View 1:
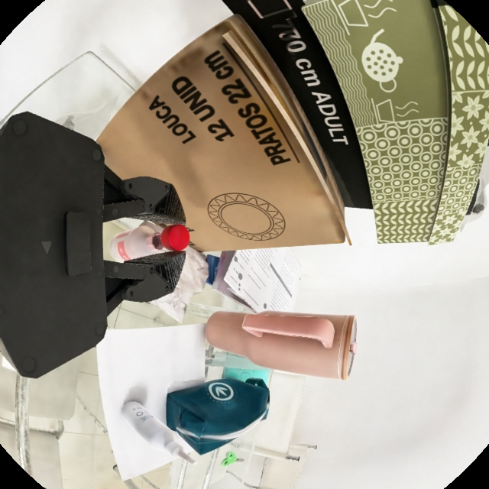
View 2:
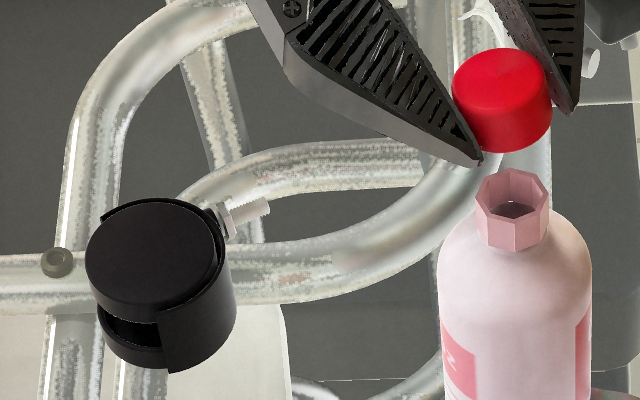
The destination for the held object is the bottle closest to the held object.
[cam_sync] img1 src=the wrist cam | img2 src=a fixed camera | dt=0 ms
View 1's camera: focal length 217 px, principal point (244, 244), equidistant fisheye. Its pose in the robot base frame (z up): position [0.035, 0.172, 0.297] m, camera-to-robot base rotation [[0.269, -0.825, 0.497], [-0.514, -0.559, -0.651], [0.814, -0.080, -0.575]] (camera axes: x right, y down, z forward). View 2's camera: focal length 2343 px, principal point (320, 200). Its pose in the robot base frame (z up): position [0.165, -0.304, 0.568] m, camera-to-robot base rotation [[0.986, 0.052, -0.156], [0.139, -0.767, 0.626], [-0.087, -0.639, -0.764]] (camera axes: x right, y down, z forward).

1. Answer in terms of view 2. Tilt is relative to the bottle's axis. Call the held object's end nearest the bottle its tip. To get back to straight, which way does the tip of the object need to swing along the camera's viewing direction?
Away from the camera
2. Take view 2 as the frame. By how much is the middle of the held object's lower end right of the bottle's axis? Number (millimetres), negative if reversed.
-0.9
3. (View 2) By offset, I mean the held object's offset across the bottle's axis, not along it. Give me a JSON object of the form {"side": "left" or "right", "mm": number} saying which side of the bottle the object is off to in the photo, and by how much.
{"side": "left", "mm": 0.9}
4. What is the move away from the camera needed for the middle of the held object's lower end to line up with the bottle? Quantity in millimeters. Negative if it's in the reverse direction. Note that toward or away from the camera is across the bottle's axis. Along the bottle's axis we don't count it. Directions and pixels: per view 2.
-2.3
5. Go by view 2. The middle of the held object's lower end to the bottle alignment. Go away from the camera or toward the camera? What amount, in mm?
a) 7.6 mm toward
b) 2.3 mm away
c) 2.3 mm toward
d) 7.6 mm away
c
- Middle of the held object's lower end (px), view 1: (171, 237)
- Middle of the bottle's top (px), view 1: (159, 240)
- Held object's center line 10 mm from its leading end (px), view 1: (176, 237)
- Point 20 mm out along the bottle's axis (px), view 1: (169, 238)
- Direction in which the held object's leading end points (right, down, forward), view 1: [-0.76, 0.00, 0.65]
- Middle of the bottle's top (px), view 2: (512, 195)
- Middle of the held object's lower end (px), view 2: (506, 121)
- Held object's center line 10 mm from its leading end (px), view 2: (500, 93)
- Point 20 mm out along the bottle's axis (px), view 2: (510, 144)
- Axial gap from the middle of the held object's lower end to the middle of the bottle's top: 26.0 mm
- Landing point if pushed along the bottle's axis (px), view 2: (508, 188)
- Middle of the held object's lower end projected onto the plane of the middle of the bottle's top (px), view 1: (157, 240)
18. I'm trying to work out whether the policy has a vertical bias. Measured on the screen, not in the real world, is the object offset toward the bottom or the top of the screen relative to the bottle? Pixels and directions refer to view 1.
Top
